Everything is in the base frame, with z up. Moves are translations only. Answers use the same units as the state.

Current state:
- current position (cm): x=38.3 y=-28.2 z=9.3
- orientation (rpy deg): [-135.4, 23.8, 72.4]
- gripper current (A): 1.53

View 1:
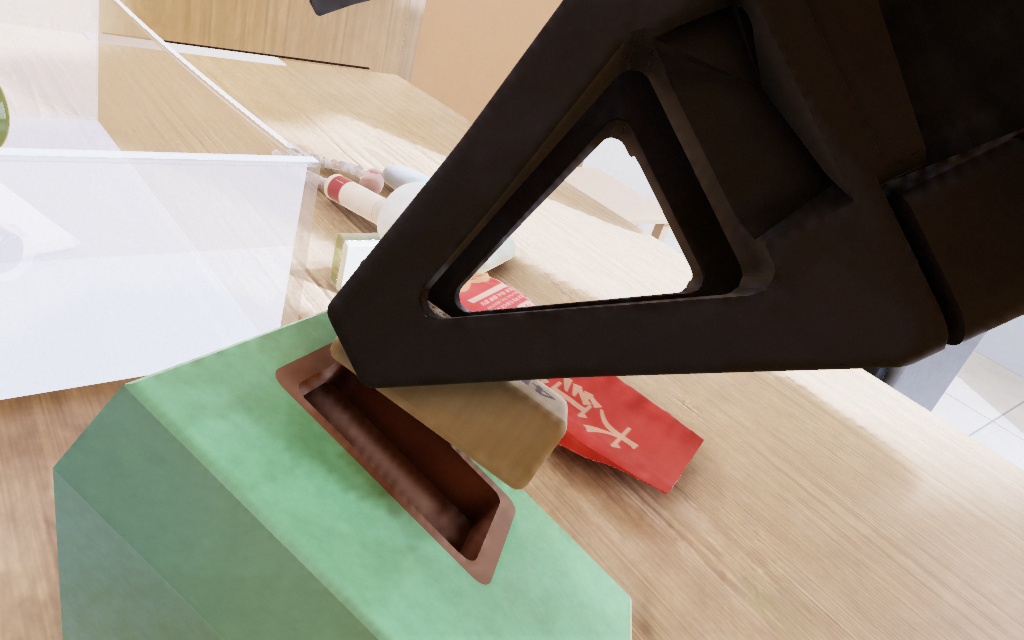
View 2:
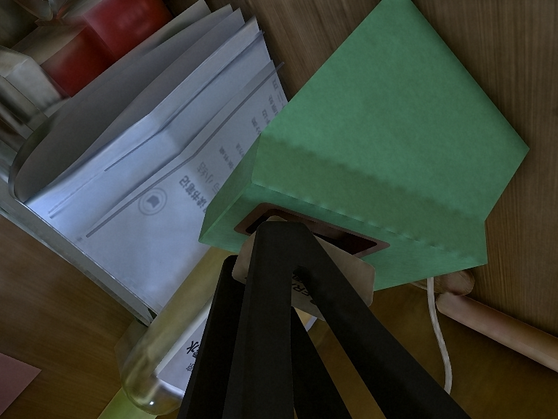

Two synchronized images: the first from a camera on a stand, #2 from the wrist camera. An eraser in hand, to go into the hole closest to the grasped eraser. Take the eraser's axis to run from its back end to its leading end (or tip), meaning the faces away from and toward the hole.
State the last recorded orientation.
[-135.4, 23.8, 72.4]

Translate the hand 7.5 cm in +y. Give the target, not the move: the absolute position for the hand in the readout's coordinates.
x=38.3 y=-20.7 z=9.3
